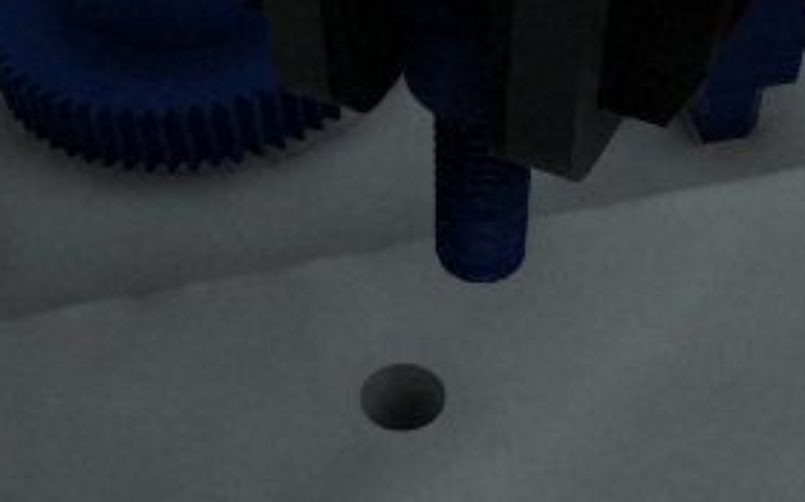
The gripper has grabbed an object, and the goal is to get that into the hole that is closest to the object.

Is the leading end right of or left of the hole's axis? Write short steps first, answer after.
Leading end at (480, 251), hole at (402, 395)
Gap along the axis ≈ 24.0 mm
Pushed straight in, it lands at (478, 410)
Its miss has a component of 75.7 px right
Scale that way ≈ 9.54 px/mm
Offset = 75.7 / 9.54 = 7.9 mm
Final answer: right
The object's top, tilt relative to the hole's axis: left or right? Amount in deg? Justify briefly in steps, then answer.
Leading end at (480, 251)
20 mm back along its center line: (480, 79)
If it were straight, that would be at (482, 79)
The difference has a component of 1.3 px left
At about 12.55 px/mm, that's 1.3 / 12.55 = 0.1 mm
Its top leans asin(0.1 / 20) = 0° that way
Final answer: 0°
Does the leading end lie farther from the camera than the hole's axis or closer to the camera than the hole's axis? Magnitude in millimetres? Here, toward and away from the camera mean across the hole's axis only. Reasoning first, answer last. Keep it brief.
Leading end at (480, 251), hole at (402, 395)
Gap along the axis ≈ 24.0 mm
Pushed straight in, it lands at (478, 410)
Its miss has a component of 15.5 px closer to the camera
Scale that way ≈ 7.48 px/mm
Offset = 15.5 / 7.48 = 2.1 mm
Final answer: closer, 2.1 mm
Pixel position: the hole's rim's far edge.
(402, 363)
